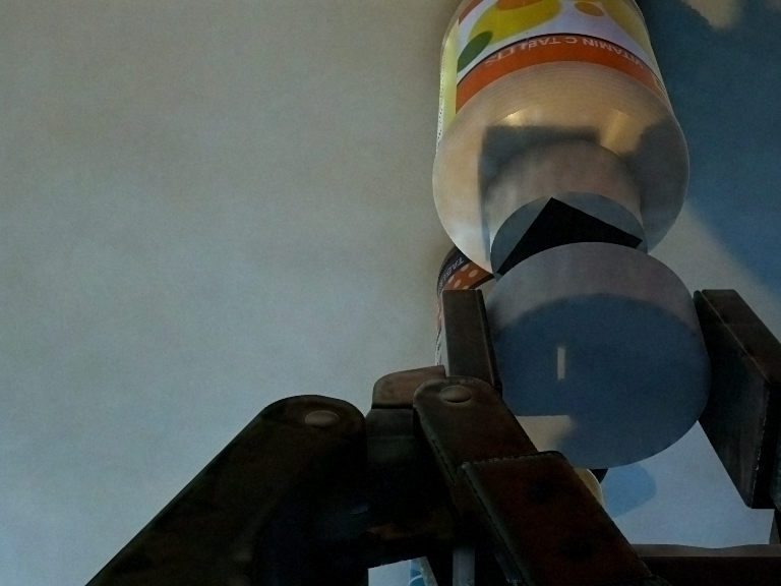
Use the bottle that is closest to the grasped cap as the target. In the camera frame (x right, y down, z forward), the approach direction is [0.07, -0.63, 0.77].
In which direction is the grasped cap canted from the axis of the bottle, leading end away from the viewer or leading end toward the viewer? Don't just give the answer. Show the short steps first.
Leading end at x=586, y=333
10 mm back along its center line: x=589, y=367
If it were straight, that would be at x=591, y=370
The difference has a component of 3.0 px toward the viewer
At about 4.13 px/mm, that's 3.0 / 4.13 = 0.7 mm
Its rear end leans asin(0.7 / 10) = 4° that way, so its leading end points away from the viewer
Answer: Away

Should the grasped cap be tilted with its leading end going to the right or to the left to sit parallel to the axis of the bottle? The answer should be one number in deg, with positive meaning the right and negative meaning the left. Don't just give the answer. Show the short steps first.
Leading end at x=586, y=333
10 mm back along its center line: x=589, y=367
If it were straight, that would be at x=591, y=370
The difference has a component of 1.2 px to the left
At about 5.82 px/mm, that's 1.2 / 5.82 = 0.2 mm
Its rear end leans asin(0.2 / 10) = 1° that way, so its leading end points to the right
Answer: -1

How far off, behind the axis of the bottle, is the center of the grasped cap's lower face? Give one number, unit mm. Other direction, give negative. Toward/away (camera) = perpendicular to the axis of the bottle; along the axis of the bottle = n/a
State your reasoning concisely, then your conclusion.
Leading end at x=586, y=333, bottle at x=568, y=257
Gap along the axis ≈ 21.2 mm
Pushed straight on, it lands at x=576, y=263
Its miss has a component of 7.1 px away from the viewer
Scale that way ≈ 3.96 px/mm
Offset = 7.1 / 3.96 = 1.8 mm
Answer: +1.8

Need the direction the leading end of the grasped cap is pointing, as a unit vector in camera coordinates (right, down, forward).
[0.10, -0.58, 0.81]

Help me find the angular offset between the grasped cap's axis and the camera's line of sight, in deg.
38
